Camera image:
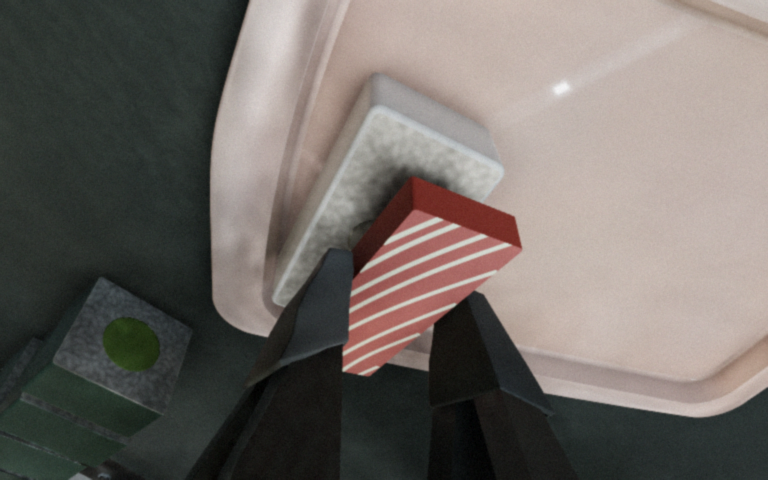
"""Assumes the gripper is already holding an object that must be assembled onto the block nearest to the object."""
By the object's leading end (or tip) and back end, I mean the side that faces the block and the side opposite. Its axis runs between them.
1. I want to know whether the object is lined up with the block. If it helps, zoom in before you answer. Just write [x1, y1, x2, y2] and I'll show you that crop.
[210, 20, 670, 480]
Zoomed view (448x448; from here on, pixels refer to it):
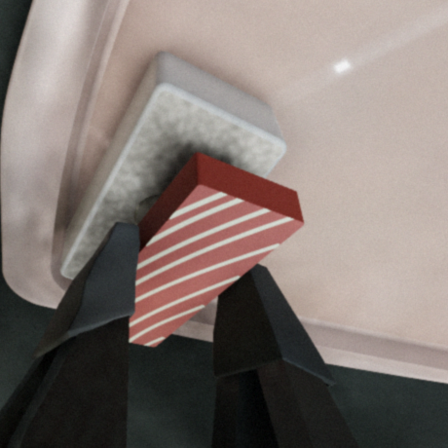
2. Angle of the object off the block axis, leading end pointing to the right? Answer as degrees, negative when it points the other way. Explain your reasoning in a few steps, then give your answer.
Leading end at (171, 254)
10 mm back along its center line: (172, 287)
If it were straight, that would be at (172, 282)
The difference has a component of 0.5 px to the left
At about 3.99 px/mm, that's 0.5 / 3.99 = 0.1 mm
Its back end leans asin(0.1 / 10) = 1° that way, so its leading end points to the right
So: 1
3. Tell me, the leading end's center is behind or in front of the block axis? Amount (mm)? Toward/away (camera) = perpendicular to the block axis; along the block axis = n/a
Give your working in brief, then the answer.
Leading end at (171, 254), block at (162, 218)
Gap along the axis ≈ 11.5 mm
Pushed straight on, it lands at (170, 226)
Its miss has a component of 8.4 px away from the viewer
Scale that way ≈ 2.76 px/mm
Offset = 8.4 / 2.76 = 3.0 mm
So: 3.0 mm behind
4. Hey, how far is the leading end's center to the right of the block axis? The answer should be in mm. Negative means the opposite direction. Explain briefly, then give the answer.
Leading end at (171, 254), block at (162, 218)
Gap along the axis ≈ 11.5 mm
Pushed straight on, it lands at (170, 226)
Its miss has a component of 7.6 px to the right
Scale that way ≈ 3.58 px/mm
Offset = 7.6 / 3.58 = 2.1 mm
So: 2.1
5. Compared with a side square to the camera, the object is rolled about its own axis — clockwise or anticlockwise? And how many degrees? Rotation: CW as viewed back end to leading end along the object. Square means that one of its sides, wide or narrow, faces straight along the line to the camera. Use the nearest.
29 degrees clockwise
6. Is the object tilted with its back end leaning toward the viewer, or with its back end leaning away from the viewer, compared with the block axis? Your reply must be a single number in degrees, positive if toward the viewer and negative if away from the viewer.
-13
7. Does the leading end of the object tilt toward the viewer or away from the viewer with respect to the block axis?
Toward
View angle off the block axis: 39 degrees
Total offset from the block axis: 3.7 mm
